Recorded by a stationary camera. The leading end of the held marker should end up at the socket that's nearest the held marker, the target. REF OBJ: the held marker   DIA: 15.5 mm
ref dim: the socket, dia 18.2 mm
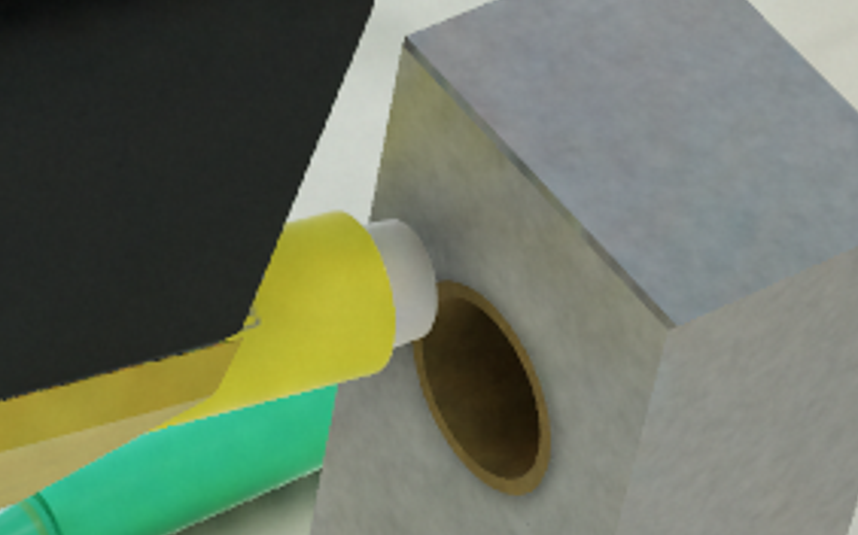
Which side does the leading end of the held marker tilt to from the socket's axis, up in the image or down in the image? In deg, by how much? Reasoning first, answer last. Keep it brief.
Leading end at (409, 277)
10 mm back along its center line: (314, 302)
If it were straight, that would be at (321, 315)
The difference has a component of 15.3 px up in the image
At about 10.9 px/mm, that's 15.3 / 10.9 = 1.4 mm
Its back end leans asin(1.4 / 10) = 8° that way, so its leading end points down in the image
=> down, 8 degrees

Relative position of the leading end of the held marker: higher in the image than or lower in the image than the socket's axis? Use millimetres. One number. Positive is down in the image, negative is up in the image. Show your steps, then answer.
Leading end at (409, 277), socket at (480, 388)
Gap along the axis ≈ 2.1 mm
Pushed straight in, it lands at (428, 269)
Its miss has a component of 129.6 px up in the image
Scale that way ≈ 10.78 px/mm
Offset = 129.6 / 10.78 = 12.0 mm
=> -12.0

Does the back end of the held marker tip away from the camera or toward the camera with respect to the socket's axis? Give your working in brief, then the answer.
If it were straight, the held marker would be seen about 61° from end-on
It's seen about 65° from end-on
Its back end leans 65 - 61 = 4° away from the camera, so its leading end points toward the camera
=> away

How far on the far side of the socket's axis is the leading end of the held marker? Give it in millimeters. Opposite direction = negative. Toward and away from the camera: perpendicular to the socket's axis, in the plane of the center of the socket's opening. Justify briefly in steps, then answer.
Leading end at (409, 277), socket at (480, 388)
Gap along the axis ≈ 2.1 mm
Pushed straight in, it lands at (428, 269)
Its miss has a component of 0.2 px away from the camera
Scale that way ≈ 5.26 px/mm
Offset = 0.2 / 5.26 = 0.0 mm
=> 0.0

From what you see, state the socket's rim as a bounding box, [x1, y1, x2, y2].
[422, 297, 539, 479]

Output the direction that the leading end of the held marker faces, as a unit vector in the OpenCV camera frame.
[0.89, -0.24, 0.38]
